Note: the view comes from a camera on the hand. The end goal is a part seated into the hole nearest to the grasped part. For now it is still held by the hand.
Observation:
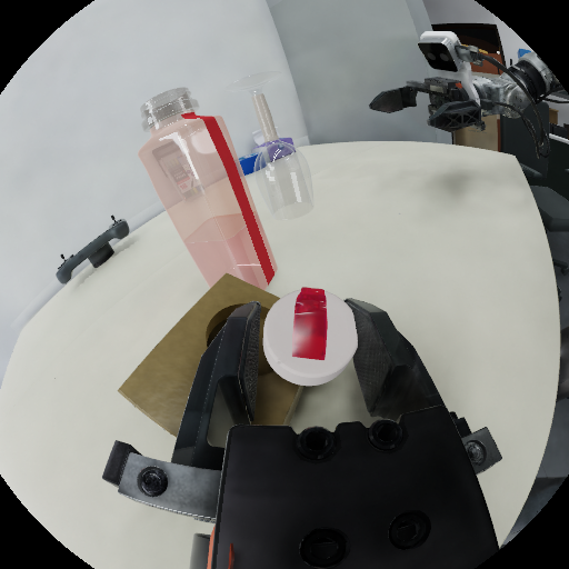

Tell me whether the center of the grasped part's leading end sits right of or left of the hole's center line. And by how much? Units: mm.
26.1 mm right
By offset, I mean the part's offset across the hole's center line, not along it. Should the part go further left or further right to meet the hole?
left
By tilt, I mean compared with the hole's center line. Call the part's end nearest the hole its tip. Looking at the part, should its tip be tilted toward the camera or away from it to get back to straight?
toward
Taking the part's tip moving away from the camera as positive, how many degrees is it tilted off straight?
17°
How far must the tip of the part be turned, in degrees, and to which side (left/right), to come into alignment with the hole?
7 degrees, left
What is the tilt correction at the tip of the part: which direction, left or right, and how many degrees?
Left, 7°
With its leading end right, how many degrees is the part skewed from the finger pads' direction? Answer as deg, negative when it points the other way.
-1
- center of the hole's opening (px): (249, 336)
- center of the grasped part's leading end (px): (309, 341)
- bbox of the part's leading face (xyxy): [263, 301, 353, 385]
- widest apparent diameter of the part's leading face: 90 px
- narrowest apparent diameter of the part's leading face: 84 px
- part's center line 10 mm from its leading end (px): (311, 332)
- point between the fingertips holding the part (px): (308, 303)
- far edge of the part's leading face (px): (318, 302)
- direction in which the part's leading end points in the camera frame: [-0.01, 0.54, 0.84]
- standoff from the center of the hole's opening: 10.0 mm
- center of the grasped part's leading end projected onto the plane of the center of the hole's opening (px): (302, 352)
